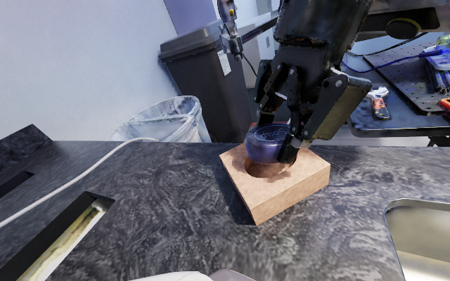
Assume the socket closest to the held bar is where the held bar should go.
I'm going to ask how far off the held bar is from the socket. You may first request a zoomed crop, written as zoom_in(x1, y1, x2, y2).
zoom_in(220, 100, 340, 220)
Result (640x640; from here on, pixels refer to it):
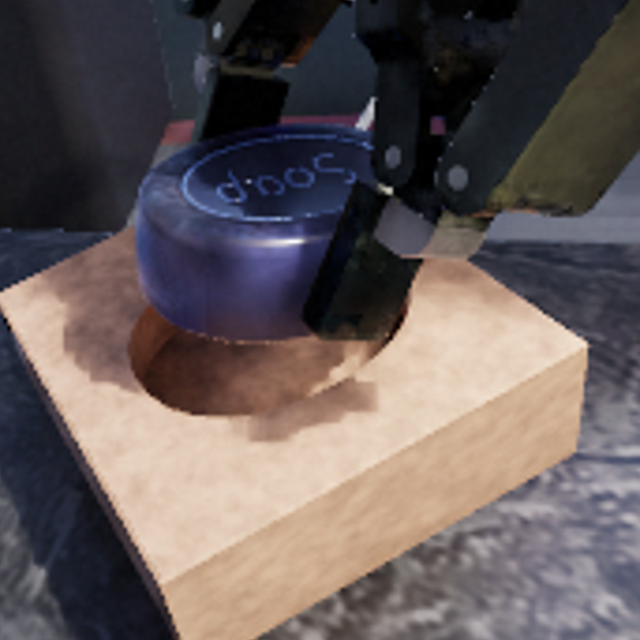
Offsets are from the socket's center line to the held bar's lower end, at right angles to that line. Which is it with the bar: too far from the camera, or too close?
Too far from the camera, 3 mm.
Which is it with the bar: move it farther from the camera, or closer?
Move it closer to the camera, 3 mm.
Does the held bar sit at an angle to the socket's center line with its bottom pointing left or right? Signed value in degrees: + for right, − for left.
-13
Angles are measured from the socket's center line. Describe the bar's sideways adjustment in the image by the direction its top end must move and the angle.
Left, 13°
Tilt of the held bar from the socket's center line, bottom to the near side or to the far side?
Near side
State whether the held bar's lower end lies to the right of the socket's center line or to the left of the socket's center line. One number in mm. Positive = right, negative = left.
5
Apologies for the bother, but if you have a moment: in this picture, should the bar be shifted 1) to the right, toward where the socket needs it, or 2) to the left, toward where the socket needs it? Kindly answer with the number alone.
2
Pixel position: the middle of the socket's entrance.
(264, 317)
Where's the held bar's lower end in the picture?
(275, 271)
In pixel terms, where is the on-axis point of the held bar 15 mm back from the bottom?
(280, 223)
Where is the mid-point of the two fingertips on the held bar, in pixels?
(260, 270)
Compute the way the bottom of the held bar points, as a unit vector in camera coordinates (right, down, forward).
[0.06, 0.84, 0.55]
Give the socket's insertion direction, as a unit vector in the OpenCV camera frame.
[0.29, 0.76, 0.58]
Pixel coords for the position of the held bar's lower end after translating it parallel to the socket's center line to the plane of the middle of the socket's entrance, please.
(281, 307)
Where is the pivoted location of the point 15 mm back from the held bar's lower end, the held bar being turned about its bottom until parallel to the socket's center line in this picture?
(267, 227)
